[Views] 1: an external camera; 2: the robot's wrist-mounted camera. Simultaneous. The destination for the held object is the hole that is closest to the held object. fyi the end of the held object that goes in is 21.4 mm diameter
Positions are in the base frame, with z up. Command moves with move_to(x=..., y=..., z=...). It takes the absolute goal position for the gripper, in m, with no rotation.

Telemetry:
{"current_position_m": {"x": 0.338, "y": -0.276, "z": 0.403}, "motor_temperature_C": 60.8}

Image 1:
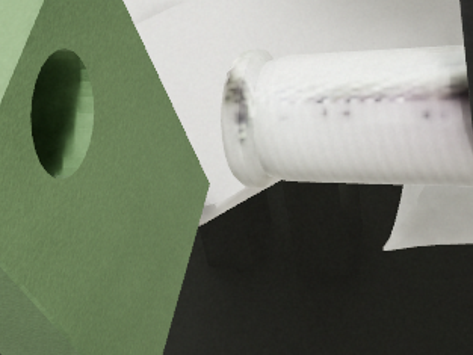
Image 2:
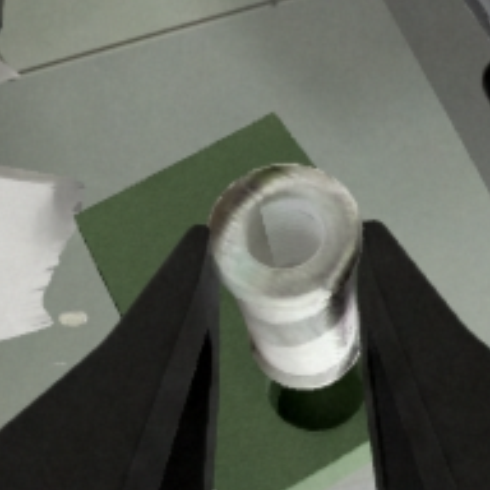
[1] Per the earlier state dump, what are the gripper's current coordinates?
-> {"x": 0.338, "y": -0.276, "z": 0.403}
